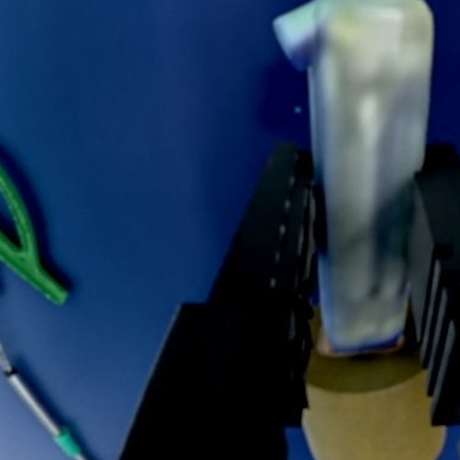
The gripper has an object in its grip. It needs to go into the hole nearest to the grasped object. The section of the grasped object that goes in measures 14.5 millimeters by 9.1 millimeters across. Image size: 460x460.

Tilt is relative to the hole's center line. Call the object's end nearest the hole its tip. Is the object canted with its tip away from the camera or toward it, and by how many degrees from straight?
Tip away from the camera, 12.6°
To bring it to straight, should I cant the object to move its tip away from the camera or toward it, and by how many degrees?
Tip toward the camera, 12.6°
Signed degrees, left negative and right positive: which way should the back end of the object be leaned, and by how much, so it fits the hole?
-5.9°
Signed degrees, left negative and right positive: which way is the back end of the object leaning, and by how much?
+5.9°
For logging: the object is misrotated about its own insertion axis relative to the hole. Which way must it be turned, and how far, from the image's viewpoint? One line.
clockwise 11.6 degrees
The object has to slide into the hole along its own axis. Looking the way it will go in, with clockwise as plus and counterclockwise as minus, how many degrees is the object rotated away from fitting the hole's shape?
-11.6°
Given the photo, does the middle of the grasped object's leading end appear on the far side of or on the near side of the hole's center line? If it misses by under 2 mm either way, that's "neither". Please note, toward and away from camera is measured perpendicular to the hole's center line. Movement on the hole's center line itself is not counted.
Near side
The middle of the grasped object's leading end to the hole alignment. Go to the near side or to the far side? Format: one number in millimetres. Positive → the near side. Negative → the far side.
-2.5
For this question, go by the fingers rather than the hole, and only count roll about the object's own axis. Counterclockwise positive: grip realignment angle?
-10.3°
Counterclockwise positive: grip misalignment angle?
+10.3°
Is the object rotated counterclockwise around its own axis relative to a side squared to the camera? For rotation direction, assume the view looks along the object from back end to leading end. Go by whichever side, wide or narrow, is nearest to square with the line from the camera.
Yes
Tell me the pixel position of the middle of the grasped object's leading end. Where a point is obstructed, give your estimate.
(362, 337)
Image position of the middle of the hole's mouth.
(361, 335)
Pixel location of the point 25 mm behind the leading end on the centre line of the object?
(363, 236)
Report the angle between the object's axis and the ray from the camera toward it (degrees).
38.5
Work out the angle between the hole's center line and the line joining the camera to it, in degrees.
51.1
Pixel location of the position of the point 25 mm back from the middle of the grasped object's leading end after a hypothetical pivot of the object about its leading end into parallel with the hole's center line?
(344, 220)
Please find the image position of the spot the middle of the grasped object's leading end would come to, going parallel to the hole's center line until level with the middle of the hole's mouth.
(363, 342)
